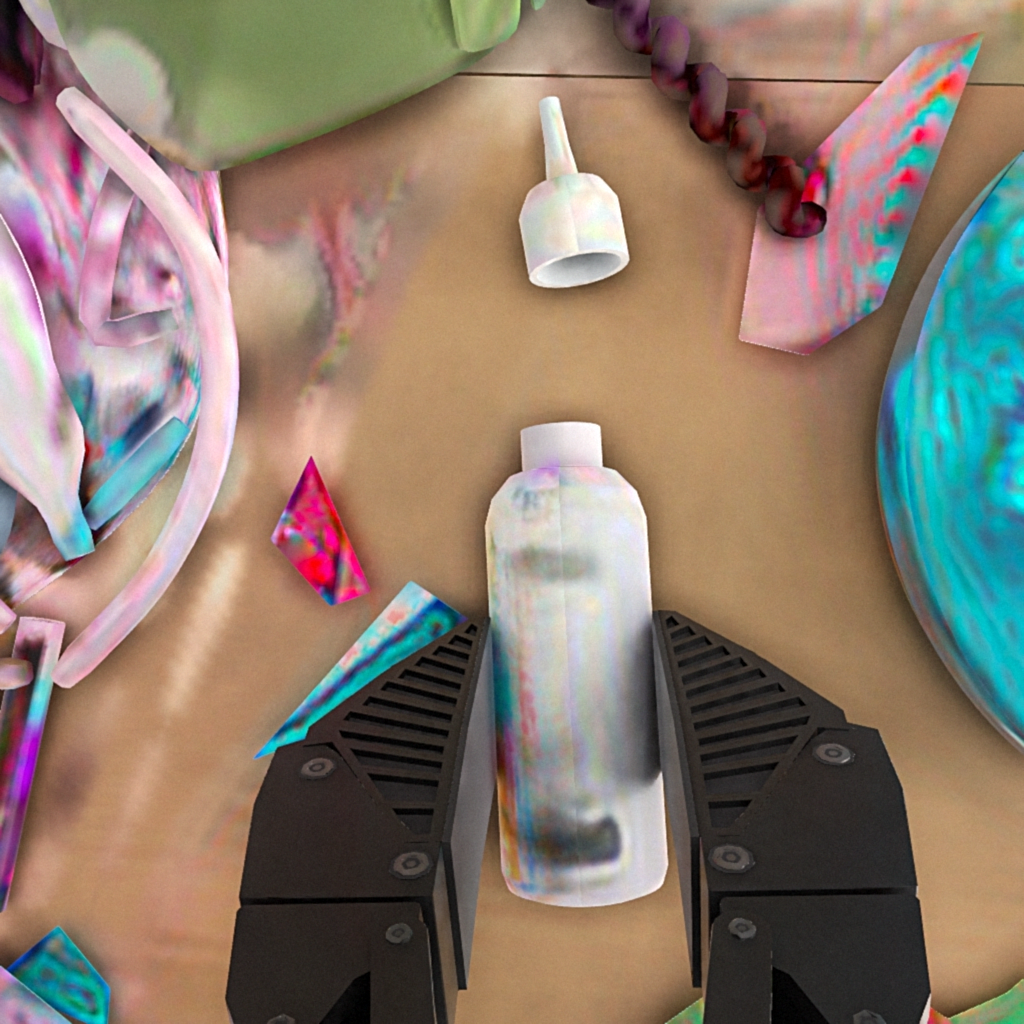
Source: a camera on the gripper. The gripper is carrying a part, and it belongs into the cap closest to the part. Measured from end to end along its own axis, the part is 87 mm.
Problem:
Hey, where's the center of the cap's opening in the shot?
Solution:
x=579, y=269
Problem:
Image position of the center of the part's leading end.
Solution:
x=560, y=429
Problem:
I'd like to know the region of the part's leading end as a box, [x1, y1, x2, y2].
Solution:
[520, 422, 599, 436]
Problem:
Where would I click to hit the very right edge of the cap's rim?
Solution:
x=621, y=260
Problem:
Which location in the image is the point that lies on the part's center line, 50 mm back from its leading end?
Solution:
x=574, y=689
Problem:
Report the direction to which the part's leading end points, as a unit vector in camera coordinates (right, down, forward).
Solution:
[-0.05, -0.99, 0.10]
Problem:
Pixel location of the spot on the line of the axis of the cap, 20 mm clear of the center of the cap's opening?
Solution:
x=597, y=367
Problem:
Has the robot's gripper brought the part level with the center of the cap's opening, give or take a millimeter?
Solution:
No
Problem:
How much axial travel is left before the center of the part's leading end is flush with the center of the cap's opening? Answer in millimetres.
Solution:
30.5 mm
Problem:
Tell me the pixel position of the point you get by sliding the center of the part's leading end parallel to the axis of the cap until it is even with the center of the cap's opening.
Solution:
x=533, y=280
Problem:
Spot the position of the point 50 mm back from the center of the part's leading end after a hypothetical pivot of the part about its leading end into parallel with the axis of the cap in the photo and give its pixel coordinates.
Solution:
x=605, y=685
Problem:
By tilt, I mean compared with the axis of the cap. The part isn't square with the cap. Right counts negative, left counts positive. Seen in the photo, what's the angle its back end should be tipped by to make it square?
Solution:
-7°
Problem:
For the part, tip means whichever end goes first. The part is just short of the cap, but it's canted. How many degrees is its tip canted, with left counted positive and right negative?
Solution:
-7°
